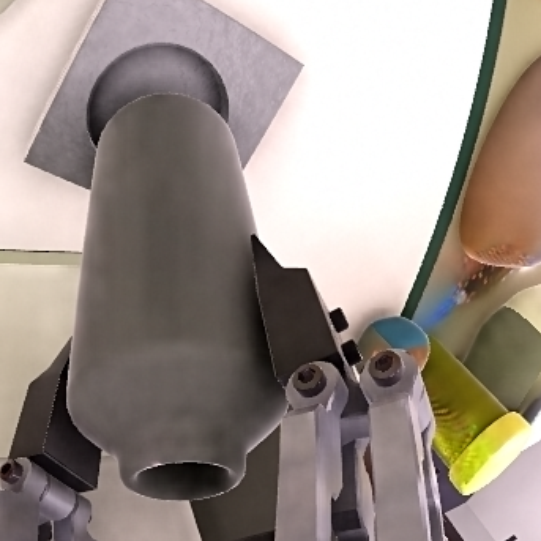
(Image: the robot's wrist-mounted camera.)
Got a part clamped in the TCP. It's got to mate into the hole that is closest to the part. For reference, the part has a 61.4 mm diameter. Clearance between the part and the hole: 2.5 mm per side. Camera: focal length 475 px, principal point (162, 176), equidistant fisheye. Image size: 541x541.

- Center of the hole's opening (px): (159, 115)
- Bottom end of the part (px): (166, 156)
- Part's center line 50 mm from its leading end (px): (169, 222)
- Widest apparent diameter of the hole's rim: 145 px
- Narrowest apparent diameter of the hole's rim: 137 px
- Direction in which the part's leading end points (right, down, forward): [-0.02, -0.51, 0.86]

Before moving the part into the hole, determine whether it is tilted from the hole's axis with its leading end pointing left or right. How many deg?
Right, 11 deg

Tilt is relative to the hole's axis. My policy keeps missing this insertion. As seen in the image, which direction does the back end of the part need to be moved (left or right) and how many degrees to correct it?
Right, 11 degrees

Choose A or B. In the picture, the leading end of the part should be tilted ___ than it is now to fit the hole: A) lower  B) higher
A

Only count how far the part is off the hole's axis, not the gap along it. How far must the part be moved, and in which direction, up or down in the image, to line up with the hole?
16.2 mm up

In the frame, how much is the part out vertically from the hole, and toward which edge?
16.2 mm, toward the bottom edge
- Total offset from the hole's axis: 16.2 mm
